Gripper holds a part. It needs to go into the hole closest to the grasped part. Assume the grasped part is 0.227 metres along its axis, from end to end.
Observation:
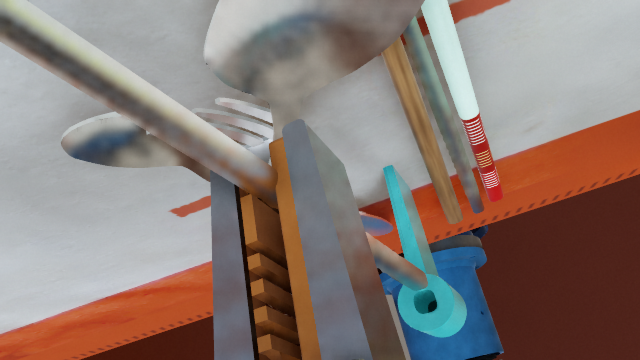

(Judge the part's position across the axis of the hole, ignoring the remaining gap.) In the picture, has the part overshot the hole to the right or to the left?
It has overshot to the right.
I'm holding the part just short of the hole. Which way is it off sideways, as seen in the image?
Right.
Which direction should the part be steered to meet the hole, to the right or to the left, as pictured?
It should be steered to the left.
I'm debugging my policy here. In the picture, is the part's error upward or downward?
Upward
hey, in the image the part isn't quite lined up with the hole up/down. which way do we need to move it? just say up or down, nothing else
down
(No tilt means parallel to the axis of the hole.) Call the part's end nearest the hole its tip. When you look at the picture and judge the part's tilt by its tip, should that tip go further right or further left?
The tip should go further left.
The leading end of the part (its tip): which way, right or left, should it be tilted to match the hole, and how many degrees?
Left, 2°
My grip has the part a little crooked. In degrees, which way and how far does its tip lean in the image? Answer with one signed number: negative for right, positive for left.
-2°
